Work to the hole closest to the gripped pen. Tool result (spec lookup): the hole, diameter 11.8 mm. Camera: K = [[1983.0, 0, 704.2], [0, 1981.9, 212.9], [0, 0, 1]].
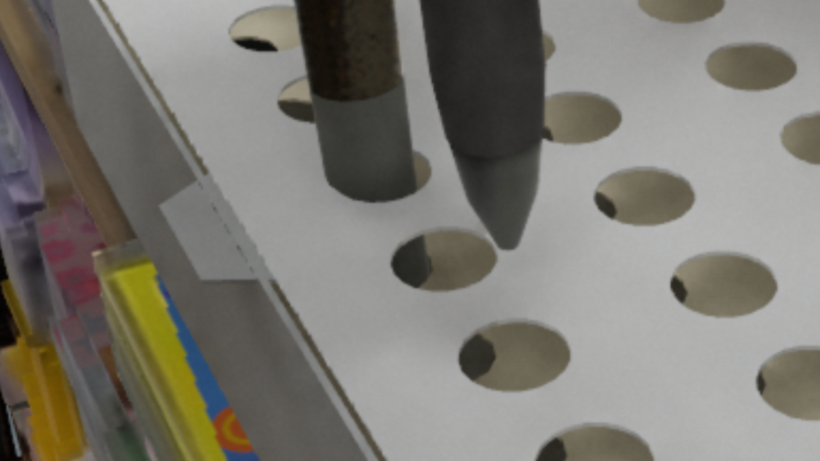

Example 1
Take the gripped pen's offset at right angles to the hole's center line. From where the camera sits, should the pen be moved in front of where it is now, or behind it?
behind

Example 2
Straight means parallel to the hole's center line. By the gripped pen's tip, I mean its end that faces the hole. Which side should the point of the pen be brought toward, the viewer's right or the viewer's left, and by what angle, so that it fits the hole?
The viewer's left, 3°

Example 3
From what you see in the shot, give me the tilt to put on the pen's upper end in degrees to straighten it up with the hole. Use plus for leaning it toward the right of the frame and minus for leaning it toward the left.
3°

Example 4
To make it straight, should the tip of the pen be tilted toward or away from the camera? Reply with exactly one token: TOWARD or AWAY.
TOWARD

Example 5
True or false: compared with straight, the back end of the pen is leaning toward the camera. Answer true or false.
true
